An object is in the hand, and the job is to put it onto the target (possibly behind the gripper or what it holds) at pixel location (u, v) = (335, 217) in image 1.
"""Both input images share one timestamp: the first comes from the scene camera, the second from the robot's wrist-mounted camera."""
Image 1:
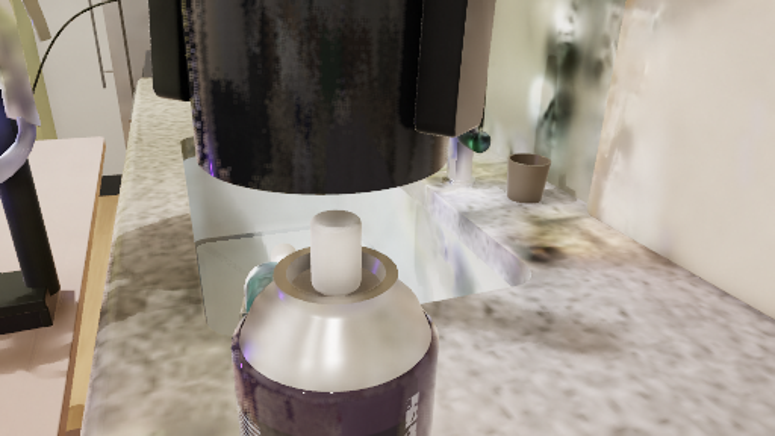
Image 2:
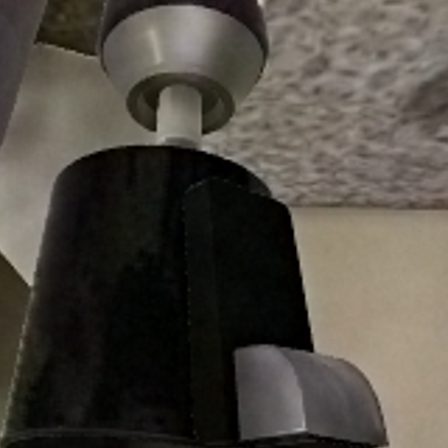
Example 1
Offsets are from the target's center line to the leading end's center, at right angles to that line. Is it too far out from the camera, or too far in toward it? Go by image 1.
Too far in toward the camera, 3.7 mm.
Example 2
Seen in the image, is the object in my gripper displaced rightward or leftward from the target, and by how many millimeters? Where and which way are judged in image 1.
Leftward, 2.1 mm
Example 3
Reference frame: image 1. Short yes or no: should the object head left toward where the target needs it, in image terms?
No
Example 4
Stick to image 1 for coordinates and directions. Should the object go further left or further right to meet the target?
right
